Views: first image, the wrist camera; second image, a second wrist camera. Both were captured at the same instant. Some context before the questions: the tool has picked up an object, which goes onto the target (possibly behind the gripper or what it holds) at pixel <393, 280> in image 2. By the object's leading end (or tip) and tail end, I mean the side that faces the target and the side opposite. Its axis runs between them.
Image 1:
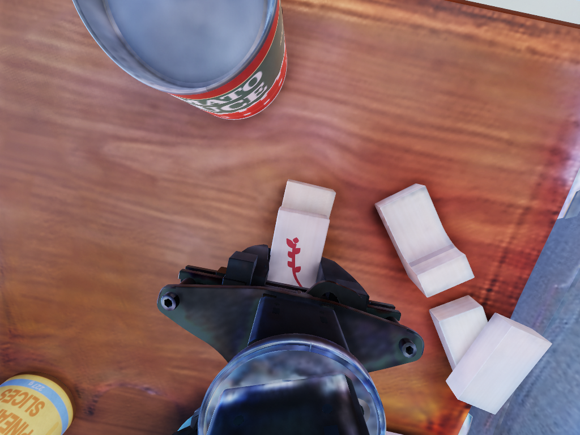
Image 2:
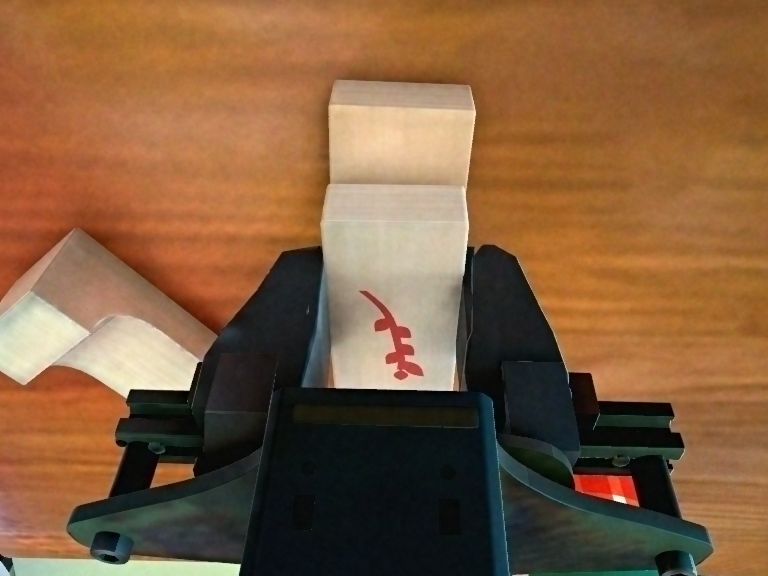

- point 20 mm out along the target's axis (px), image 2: (392, 334)
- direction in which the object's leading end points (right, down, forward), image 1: [0.02, -0.18, 0.98]
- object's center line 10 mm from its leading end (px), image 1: (293, 262)
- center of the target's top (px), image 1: (294, 254)
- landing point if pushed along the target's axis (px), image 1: (294, 254)
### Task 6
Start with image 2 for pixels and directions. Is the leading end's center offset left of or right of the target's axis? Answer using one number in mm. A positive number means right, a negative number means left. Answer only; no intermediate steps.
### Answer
0.4
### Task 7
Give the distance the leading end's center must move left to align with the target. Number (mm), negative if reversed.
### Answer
0.4
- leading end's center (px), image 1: (293, 257)
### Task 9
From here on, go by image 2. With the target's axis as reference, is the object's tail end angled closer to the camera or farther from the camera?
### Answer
farther
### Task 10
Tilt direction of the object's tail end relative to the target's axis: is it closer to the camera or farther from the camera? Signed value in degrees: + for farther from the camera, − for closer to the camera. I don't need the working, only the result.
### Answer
3
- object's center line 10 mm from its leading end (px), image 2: (394, 318)
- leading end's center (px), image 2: (394, 290)
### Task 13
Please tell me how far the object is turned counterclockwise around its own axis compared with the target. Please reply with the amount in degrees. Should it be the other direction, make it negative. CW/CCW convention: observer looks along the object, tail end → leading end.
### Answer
2
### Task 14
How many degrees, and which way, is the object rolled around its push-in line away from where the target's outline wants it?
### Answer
2° counterclockwise.
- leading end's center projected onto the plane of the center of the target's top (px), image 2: (395, 280)
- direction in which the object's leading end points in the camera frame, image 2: [0.03, -0.66, 0.75]
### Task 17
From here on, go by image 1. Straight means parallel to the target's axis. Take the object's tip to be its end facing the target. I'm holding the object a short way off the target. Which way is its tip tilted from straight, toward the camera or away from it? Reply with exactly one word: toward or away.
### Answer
away
